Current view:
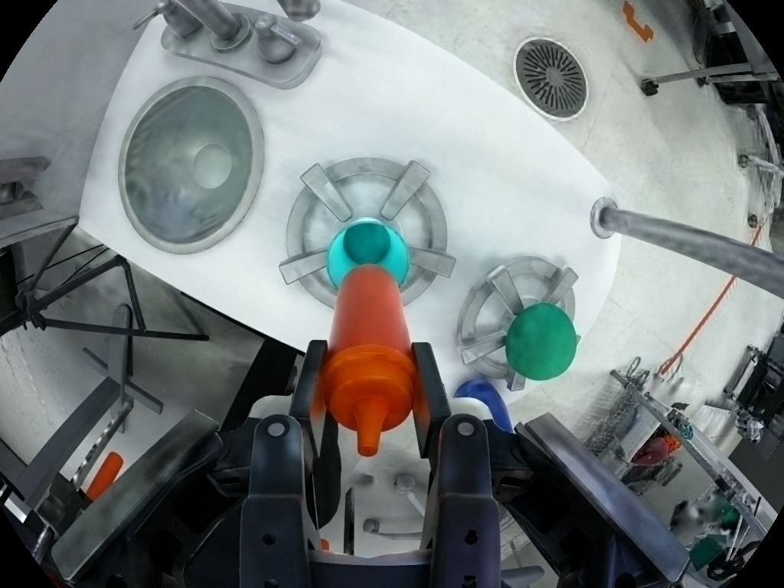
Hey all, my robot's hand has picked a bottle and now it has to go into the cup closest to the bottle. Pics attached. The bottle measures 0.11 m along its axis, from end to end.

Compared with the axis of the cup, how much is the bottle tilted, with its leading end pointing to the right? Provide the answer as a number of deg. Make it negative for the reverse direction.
-0.5

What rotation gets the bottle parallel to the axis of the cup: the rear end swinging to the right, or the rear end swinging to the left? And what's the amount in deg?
0.5 degrees left

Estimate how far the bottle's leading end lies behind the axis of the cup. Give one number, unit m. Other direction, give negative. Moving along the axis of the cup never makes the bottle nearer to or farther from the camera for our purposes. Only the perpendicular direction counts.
0.0169

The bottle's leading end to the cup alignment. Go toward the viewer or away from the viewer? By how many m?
0.0169 m toward

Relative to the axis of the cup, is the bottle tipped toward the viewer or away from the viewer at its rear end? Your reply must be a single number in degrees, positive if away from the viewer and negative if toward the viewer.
0.5
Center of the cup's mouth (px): (367, 263)
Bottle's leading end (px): (368, 292)
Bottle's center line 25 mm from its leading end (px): (370, 309)
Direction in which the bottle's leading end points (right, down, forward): [-0.10, -0.35, 0.93]
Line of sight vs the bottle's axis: 20.5 degrees
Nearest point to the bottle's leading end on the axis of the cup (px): (367, 263)
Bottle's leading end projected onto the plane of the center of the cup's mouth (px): (368, 290)
